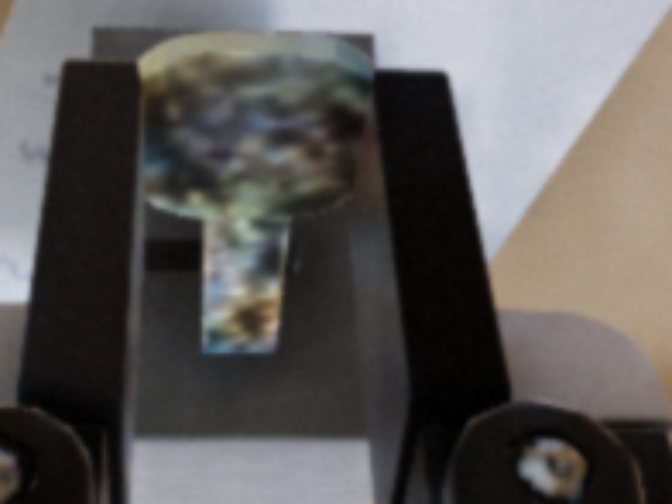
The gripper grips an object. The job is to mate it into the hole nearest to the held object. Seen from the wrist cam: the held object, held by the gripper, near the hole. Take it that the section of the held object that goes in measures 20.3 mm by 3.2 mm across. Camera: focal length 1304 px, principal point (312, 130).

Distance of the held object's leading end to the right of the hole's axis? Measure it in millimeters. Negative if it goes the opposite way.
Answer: 3.8

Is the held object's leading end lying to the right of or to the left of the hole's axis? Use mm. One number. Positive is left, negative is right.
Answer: -3.8

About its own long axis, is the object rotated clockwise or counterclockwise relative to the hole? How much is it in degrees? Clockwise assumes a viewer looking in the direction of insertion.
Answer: Counterclockwise, 2 degrees

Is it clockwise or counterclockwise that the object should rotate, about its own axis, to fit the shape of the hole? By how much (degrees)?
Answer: Clockwise, 2 degrees
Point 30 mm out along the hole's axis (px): (216, 133)
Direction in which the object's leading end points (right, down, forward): [-0.08, 0.60, 0.80]
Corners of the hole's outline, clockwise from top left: (124, 238), (299, 240), (300, 273), (122, 270)
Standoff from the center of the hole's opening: 1.2 mm
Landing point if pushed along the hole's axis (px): (238, 344)
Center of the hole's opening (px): (212, 255)

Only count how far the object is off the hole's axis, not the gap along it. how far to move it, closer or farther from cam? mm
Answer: farther, 11.3 mm

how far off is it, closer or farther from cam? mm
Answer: closer, 11.3 mm
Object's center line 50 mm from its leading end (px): (259, 70)

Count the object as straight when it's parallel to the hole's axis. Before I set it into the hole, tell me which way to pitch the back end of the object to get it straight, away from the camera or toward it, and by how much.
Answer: Toward the camera by 7°

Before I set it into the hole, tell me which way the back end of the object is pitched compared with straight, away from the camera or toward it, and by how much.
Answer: Away from the camera by 7°
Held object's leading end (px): (238, 341)
